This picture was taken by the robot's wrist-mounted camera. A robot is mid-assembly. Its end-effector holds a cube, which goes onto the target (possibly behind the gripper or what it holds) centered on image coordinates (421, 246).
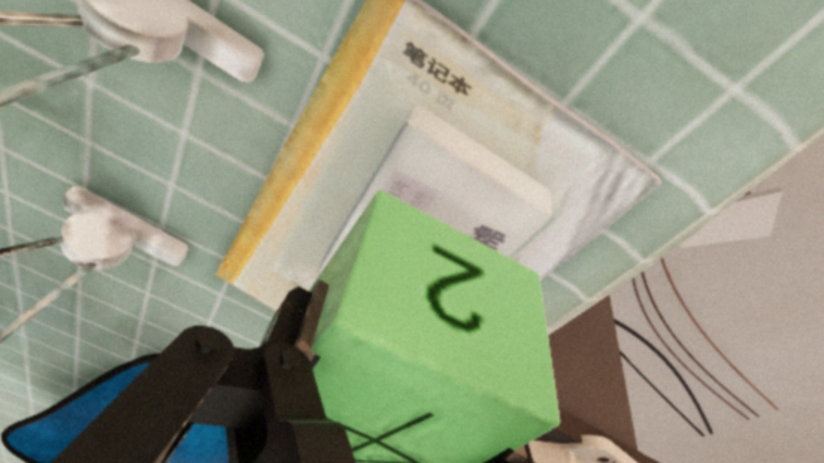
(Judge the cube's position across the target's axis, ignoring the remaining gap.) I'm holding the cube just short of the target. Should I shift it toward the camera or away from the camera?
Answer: I should shift it away from the camera.
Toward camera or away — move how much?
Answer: 11.8 mm away from the camera.
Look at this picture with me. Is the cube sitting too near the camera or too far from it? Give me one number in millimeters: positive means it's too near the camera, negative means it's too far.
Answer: +11.8 mm
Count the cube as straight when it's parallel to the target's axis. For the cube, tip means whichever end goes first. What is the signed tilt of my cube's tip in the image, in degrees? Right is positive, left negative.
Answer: -2.0°
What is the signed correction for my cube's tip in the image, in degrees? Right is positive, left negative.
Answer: 2.0°
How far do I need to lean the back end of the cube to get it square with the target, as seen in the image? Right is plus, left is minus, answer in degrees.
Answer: -2.0°
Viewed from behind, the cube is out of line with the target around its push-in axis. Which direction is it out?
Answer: Clockwise
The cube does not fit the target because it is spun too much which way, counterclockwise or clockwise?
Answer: clockwise
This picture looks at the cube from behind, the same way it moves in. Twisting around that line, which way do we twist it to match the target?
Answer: Counterclockwise.
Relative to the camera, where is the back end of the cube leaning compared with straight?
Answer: Toward the camera
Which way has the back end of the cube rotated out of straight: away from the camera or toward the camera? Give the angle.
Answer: Toward the camera, 5.0°
